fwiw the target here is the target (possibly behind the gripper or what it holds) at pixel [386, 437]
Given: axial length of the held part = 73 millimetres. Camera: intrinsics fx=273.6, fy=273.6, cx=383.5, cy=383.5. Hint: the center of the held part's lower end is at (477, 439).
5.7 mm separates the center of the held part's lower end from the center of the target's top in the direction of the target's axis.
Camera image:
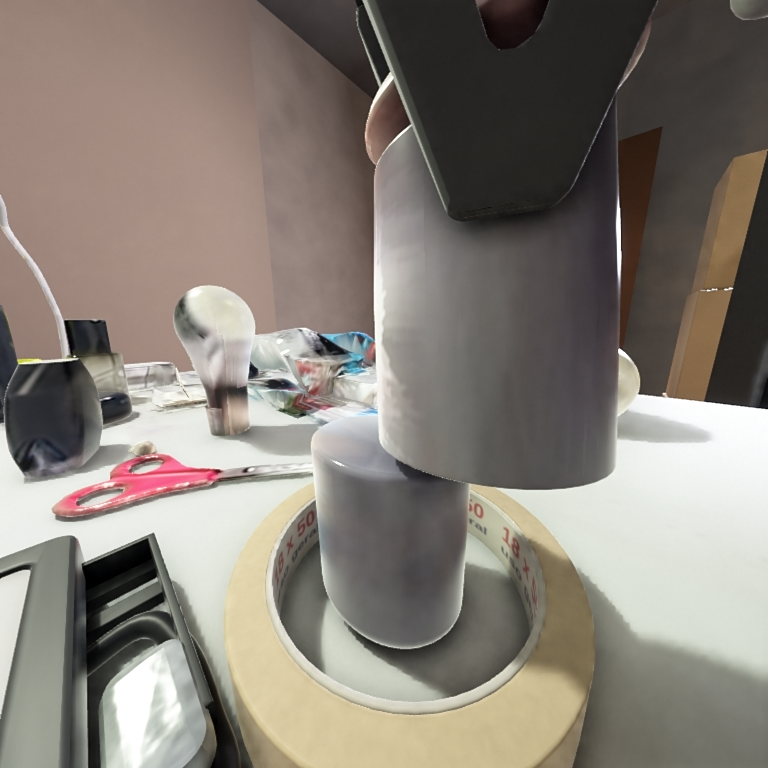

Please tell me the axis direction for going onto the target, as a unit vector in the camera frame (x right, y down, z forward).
[0.01, 0.98, 0.22]
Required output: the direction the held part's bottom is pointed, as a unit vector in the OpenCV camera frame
[0.07, 0.98, 0.18]
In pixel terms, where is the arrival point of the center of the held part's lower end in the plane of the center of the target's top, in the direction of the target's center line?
(476, 462)
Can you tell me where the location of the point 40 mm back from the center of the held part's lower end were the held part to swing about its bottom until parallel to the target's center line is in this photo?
(490, 256)
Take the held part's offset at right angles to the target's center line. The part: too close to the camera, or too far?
Too close
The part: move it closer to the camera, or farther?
Farther
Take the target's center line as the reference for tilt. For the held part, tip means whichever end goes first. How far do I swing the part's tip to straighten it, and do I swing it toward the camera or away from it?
2°, away from the camera
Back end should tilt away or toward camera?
toward
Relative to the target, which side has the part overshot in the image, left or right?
Right
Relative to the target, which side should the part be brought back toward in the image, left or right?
Left
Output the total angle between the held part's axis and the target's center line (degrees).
4°
